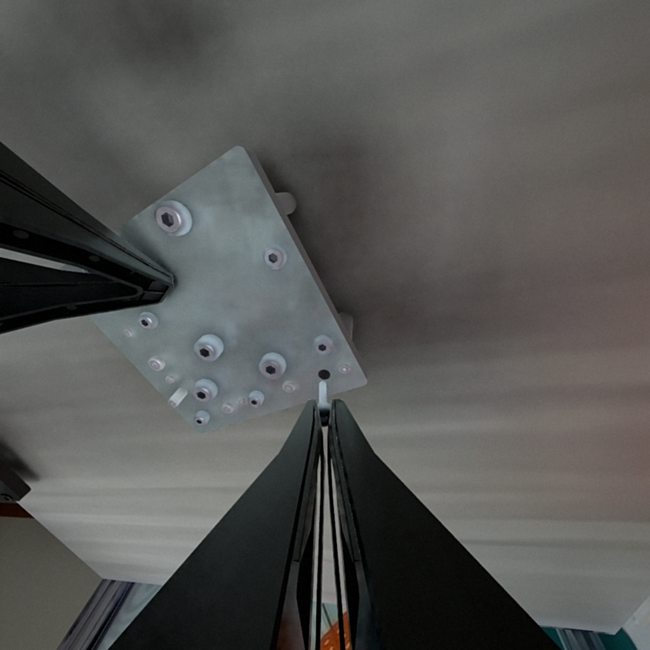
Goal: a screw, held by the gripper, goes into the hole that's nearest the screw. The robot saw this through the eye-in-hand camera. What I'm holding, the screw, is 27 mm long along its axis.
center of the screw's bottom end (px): (322, 383)
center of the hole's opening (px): (324, 374)
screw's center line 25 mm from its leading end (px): (323, 414)
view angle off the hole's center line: 39°
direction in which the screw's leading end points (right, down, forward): [-0.02, -0.25, 0.97]
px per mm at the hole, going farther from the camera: 1.6
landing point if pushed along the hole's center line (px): (325, 370)
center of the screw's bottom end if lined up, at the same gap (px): (321, 388)
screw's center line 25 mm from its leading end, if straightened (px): (314, 426)
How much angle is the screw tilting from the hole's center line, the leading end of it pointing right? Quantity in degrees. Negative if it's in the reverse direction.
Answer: -6
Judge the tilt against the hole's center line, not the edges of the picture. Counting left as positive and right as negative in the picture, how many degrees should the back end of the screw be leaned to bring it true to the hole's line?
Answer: 6°
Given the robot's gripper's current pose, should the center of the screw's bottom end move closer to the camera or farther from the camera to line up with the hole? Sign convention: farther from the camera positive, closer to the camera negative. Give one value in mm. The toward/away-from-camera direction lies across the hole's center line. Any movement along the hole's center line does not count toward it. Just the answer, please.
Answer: 3
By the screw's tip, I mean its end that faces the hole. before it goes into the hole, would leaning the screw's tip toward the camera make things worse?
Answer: no
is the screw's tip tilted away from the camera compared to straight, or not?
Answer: yes
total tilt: 15°
